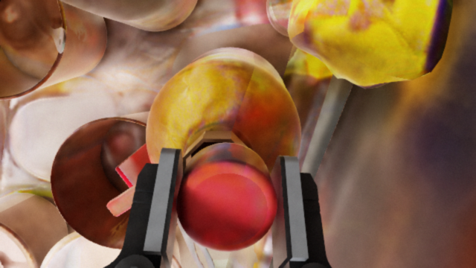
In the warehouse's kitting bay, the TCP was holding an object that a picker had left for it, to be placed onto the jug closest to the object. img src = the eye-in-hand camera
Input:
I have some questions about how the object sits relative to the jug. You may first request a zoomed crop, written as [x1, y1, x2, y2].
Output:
[150, 90, 310, 250]
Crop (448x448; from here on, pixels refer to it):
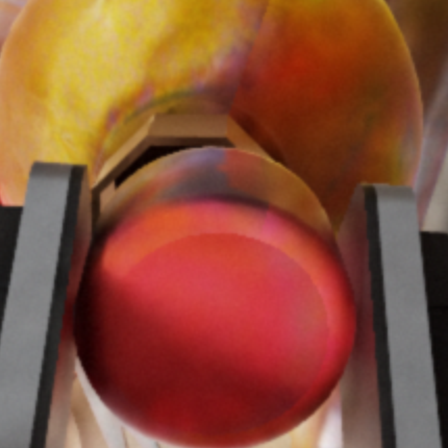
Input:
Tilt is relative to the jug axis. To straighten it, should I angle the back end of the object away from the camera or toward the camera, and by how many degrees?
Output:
Toward the camera, 4 degrees
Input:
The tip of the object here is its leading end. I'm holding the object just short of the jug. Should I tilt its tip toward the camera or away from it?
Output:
Away from the camera.
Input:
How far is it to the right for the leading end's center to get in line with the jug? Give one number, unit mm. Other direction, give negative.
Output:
-4.5
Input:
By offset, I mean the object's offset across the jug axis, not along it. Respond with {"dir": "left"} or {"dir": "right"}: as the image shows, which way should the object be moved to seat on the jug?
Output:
{"dir": "left"}
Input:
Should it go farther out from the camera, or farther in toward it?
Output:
Farther in toward the camera, 3.0 mm.
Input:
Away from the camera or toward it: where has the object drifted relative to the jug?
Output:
Away from it
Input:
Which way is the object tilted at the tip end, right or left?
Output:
Left
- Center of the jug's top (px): (186, 228)
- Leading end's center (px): (212, 261)
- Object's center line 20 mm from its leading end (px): (217, 329)
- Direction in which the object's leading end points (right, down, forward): [-0.06, -0.29, 0.96]
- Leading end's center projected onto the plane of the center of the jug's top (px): (213, 251)
